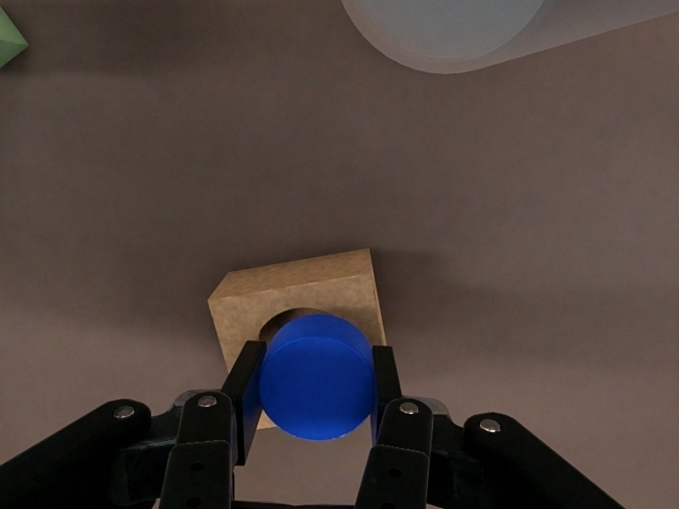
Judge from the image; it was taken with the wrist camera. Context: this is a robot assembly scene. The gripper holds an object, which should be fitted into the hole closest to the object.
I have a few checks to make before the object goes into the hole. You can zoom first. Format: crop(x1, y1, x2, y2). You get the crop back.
crop(230, 250, 450, 470)
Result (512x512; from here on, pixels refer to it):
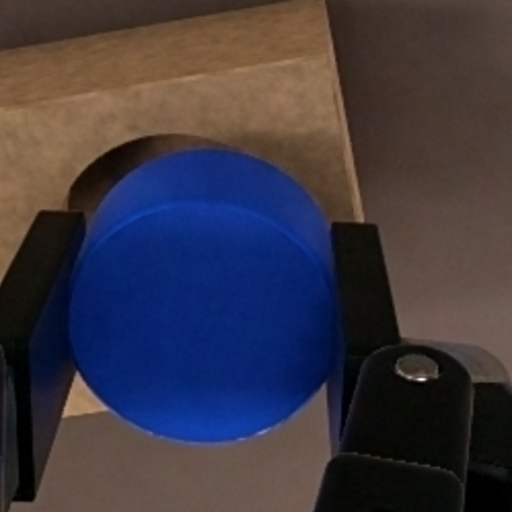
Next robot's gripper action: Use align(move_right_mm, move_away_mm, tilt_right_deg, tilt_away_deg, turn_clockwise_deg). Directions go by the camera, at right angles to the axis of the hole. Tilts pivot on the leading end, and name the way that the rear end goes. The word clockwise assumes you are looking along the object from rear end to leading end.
align(-5.4, 2.5, 0, 2, 0)
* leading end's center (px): [209, 266]
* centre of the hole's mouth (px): [177, 246]
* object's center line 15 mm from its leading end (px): [202, 319]
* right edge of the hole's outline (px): [298, 266]
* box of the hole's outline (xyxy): [55, 133, 300, 352]
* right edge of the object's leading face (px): [334, 287]
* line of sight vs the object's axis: 28°
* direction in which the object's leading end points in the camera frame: [0.03, -0.26, 0.97]
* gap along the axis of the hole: 8.6 mm
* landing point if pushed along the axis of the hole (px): [213, 238]
